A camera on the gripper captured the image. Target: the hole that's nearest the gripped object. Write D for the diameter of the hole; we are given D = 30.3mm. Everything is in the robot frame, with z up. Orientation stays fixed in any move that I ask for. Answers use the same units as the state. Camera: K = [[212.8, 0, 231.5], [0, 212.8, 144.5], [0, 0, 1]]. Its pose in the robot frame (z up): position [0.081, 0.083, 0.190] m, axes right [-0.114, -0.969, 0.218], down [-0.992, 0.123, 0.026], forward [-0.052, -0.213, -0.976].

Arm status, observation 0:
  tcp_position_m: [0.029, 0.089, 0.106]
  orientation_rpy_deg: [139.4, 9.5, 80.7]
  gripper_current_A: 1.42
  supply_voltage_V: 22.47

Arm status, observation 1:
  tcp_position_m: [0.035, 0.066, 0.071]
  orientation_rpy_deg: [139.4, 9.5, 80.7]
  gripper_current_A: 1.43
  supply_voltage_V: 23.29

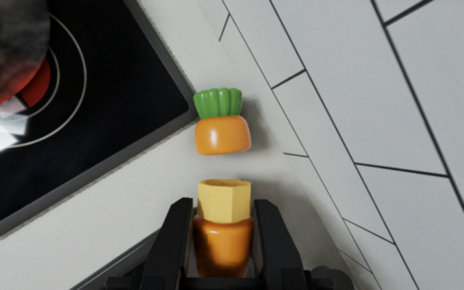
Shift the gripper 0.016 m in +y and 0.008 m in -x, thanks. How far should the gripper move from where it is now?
[-0.008, 0.016, 0.000]
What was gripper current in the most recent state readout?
1.43 A
